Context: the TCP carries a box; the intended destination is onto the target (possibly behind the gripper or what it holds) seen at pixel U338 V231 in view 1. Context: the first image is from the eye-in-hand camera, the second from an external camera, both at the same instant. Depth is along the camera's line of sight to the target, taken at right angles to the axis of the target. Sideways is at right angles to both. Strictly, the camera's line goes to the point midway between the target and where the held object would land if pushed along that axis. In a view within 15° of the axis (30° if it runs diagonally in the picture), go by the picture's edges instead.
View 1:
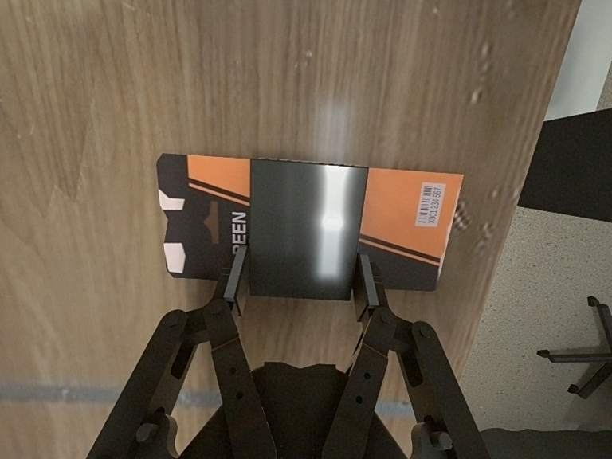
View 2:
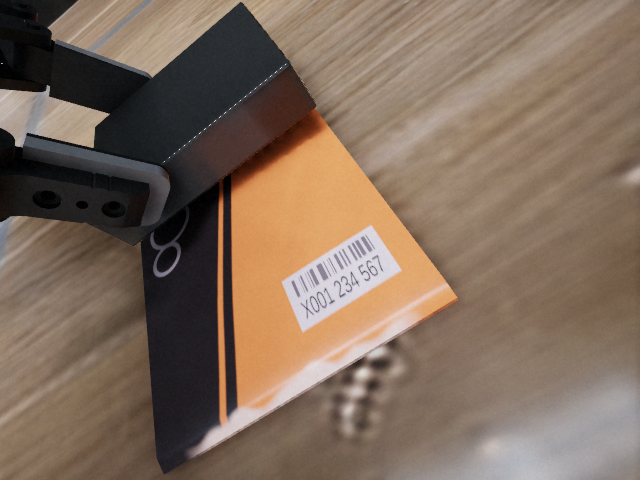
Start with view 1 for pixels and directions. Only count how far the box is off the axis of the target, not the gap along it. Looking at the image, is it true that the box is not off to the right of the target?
Yes

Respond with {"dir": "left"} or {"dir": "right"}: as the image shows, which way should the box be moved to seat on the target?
{"dir": "right"}

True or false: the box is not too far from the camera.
True
